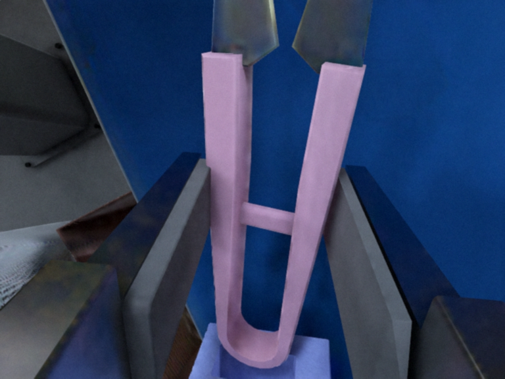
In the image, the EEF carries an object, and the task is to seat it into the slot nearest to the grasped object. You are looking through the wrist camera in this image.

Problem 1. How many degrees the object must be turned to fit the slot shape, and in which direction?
9° counterclockwise
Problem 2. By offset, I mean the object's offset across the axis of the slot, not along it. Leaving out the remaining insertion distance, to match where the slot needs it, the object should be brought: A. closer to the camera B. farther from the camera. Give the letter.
A
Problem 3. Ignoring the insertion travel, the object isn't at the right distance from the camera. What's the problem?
It's too far from the camera.
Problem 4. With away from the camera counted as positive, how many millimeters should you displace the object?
-2.0 mm
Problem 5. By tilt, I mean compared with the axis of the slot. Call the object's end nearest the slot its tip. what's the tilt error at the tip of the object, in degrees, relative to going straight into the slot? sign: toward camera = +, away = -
-5°
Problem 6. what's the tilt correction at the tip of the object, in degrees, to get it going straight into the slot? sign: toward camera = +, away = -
+5°
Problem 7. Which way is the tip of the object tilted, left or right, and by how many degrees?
Left, 2 degrees
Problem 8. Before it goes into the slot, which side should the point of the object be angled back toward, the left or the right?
It should be angled back toward the right.
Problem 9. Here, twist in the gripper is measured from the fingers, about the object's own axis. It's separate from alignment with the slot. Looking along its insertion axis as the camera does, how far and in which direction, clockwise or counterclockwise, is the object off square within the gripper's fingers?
It's 15° clockwise off square in the fingers.
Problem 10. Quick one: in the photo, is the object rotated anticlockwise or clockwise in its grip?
It's rotated clockwise in its grip.
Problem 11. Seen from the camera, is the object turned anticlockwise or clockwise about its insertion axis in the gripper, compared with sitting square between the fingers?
Clockwise
